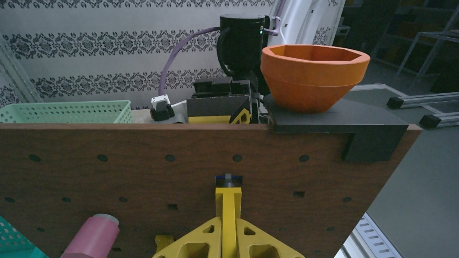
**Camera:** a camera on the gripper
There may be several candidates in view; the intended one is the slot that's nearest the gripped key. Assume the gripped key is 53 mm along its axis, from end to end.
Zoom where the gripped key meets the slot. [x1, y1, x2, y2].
[170, 108, 320, 258]
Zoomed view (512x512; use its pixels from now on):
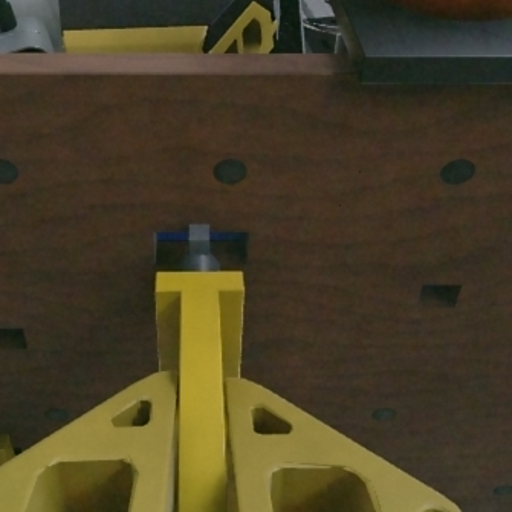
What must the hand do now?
Tilt the gripped key's tail end 3 degrees away from the camera, pivoting on its leading end. Then guide it straight in.
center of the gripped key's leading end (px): (198, 253)
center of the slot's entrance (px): (201, 248)
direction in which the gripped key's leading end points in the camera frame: [-0.02, -0.52, 0.85]
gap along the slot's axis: 1 mm
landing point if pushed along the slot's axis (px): (198, 249)
